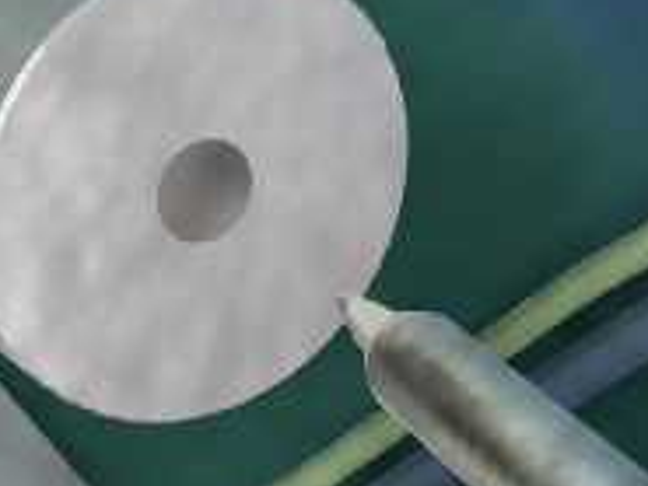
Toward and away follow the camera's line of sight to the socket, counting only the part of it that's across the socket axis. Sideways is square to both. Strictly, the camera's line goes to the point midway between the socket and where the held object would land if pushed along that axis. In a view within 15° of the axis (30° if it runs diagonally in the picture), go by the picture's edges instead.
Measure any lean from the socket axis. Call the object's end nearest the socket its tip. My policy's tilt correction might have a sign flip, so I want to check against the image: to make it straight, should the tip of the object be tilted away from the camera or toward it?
The tip should be tilted toward the camera.
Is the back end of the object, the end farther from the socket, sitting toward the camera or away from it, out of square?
Toward the camera
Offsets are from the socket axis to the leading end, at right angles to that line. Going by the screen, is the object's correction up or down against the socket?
The correction is up on the screen.
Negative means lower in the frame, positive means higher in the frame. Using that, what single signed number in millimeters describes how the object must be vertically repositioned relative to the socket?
+1.9 mm
